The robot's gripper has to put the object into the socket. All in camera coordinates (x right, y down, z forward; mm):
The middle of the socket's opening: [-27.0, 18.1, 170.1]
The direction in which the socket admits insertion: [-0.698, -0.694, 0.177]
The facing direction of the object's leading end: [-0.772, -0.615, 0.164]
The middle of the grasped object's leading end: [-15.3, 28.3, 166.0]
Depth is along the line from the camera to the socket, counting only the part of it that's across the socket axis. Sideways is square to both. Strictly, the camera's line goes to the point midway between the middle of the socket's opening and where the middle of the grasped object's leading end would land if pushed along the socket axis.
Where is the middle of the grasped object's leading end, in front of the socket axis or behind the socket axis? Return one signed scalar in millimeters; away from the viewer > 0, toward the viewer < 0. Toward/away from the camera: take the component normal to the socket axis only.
-2

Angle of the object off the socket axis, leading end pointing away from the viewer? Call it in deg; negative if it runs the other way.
0.4

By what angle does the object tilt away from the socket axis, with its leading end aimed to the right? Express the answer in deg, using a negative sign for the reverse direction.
-6.2

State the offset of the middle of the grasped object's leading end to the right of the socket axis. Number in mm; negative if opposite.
1
